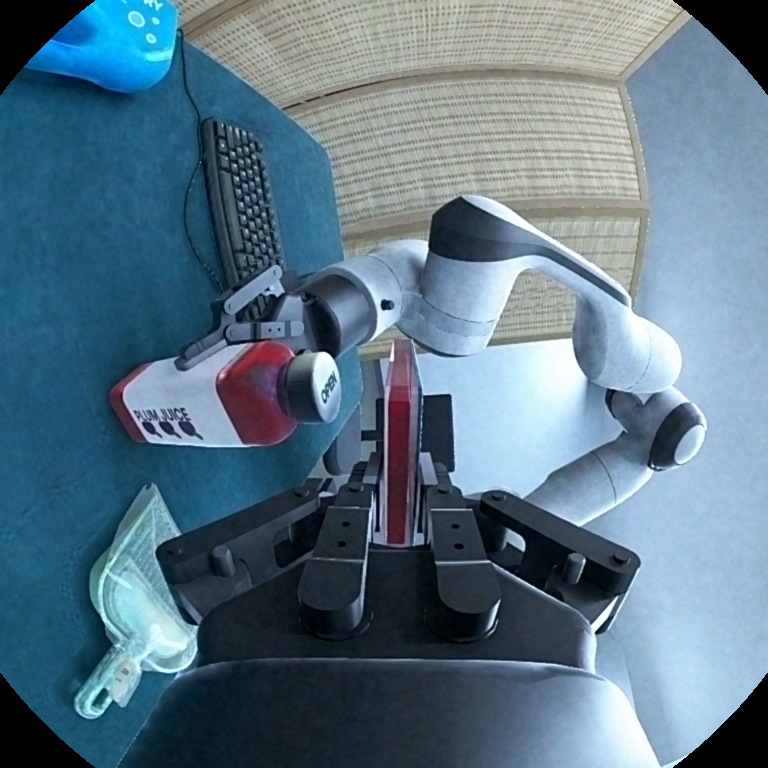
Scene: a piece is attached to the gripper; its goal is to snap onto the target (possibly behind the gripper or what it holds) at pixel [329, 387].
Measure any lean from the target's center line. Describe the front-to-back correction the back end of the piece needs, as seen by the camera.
Leaning toward the camera
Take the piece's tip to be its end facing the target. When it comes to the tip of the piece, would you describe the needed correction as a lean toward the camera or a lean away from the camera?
Away
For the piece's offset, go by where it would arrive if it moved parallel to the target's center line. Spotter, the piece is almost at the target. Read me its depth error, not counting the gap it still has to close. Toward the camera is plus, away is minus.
-3.6 mm
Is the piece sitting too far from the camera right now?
Yes
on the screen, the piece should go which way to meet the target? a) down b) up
b
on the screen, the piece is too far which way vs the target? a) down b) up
a
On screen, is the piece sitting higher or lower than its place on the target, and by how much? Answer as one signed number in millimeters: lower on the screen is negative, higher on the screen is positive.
-25.9 mm
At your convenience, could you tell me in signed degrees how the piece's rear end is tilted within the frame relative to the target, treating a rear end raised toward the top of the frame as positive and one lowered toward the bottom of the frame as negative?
-4°
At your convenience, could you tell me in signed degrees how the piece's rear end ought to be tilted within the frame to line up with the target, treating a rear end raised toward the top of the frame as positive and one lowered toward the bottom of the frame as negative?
+4°
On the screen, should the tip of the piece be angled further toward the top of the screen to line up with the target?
No
